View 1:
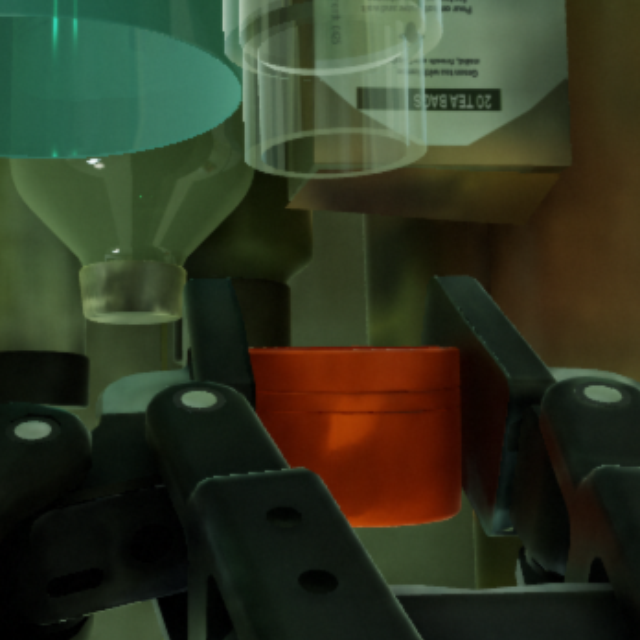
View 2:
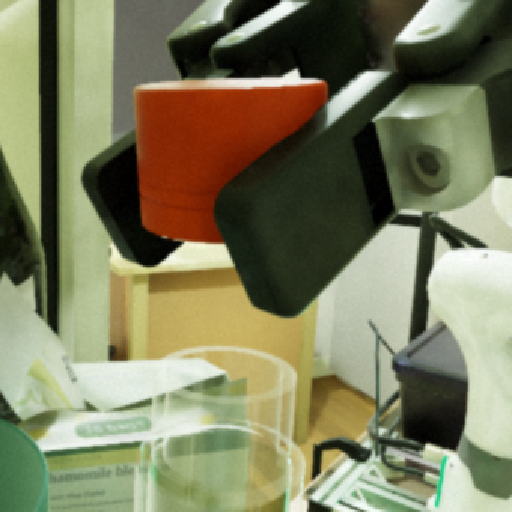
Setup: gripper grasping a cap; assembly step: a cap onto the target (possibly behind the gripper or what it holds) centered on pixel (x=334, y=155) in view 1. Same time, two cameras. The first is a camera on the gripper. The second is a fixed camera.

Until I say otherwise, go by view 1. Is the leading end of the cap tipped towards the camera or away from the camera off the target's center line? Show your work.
If it were straight, the cap would be seen about 84° from end-on
It's seen about 91° from end-on
Its back end leans 91 - 84 = 7° away from the camera, so its leading end points towards the camera
=> towards
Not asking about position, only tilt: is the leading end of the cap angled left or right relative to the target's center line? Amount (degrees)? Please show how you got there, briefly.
Leading end at x=341, y=348
20 mm back along its center line: x=345, y=491
If it were straight, that would be at x=346, y=492
The difference has a component of 1.2 px left
At about 7.34 px/mm, that's 1.2 / 7.34 = 0.2 mm
Its back end leans asin(0.2 / 20) = 1° that way, so its leading end points right
=> right, 1°
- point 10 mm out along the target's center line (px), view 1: x=336, y=222
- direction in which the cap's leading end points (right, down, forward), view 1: [-0.01, -1.00, 0.04]
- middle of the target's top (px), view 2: x=224, y=371
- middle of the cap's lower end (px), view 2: x=234, y=218
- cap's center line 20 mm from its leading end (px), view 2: x=230, y=98
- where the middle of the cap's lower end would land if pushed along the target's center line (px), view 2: x=227, y=371
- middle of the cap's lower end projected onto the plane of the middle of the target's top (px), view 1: x=336, y=154
